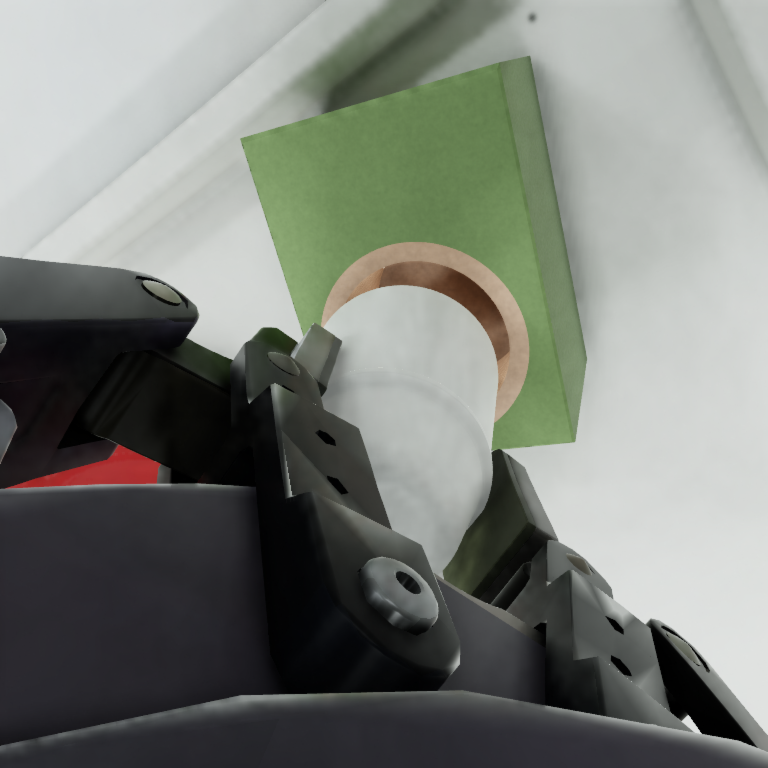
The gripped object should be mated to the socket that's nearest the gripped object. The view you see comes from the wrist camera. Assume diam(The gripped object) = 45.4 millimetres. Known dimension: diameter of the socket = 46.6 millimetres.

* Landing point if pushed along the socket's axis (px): [421, 349]
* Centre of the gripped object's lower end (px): [403, 375]
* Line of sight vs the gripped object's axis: 22°
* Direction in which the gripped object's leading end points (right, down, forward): [0.10, -0.37, 0.92]
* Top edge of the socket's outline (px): [423, 261]
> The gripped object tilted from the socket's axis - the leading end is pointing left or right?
Left
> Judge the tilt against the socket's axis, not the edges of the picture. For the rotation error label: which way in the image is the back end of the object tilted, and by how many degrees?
Right, 11°
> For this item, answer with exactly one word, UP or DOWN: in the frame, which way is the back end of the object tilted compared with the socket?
UP
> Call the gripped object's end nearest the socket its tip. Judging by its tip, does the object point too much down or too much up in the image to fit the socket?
down
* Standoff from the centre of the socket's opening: 18 mm
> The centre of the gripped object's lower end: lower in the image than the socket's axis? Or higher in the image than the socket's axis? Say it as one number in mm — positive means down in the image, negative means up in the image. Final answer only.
0
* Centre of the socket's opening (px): [421, 347]
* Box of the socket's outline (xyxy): [338, 261, 509, 426]
